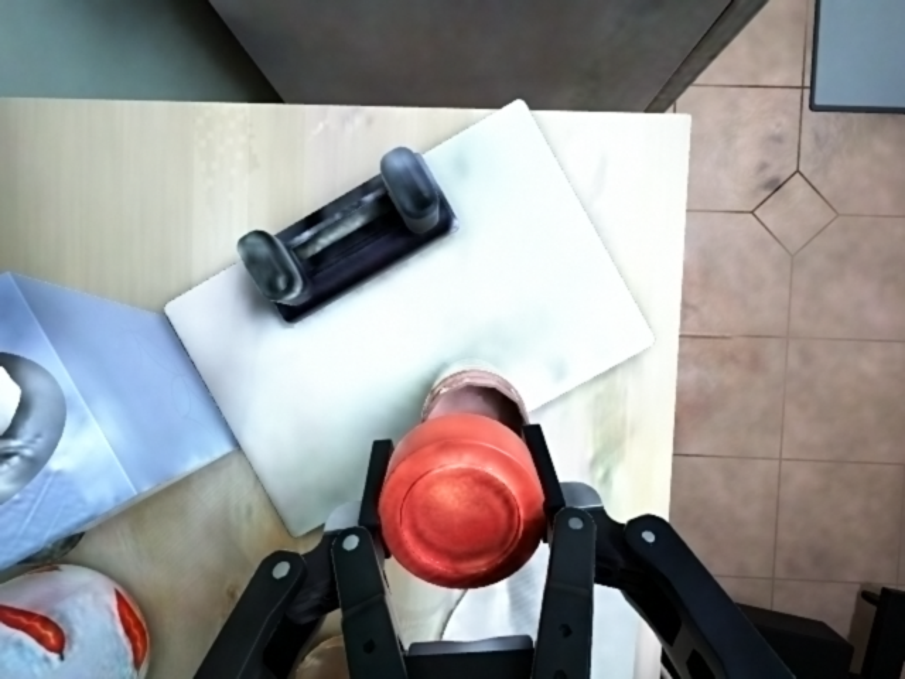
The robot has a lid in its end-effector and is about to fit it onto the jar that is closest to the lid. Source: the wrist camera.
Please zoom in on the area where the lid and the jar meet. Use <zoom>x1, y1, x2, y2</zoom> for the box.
<zoom>330, 270, 660, 600</zoom>
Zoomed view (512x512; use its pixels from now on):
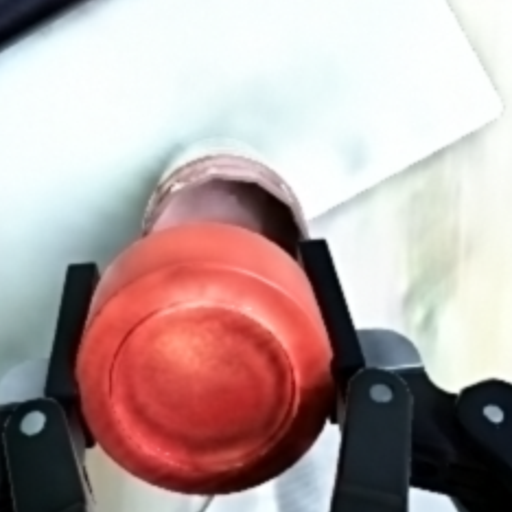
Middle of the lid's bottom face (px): (204, 332)
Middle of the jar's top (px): (227, 259)
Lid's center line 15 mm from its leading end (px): (204, 371)
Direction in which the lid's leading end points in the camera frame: [0.02, -0.19, 0.98]
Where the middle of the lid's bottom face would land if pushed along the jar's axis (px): (204, 292)
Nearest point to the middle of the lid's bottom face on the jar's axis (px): (231, 292)
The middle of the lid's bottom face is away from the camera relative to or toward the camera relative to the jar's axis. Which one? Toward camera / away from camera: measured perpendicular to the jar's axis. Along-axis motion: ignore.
Away
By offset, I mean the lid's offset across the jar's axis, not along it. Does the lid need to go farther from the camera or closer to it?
Closer to the camera, by 9.2 mm.
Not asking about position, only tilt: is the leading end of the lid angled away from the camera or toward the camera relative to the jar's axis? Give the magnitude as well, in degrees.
Toward, 10°
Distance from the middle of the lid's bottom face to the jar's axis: 11.5 mm
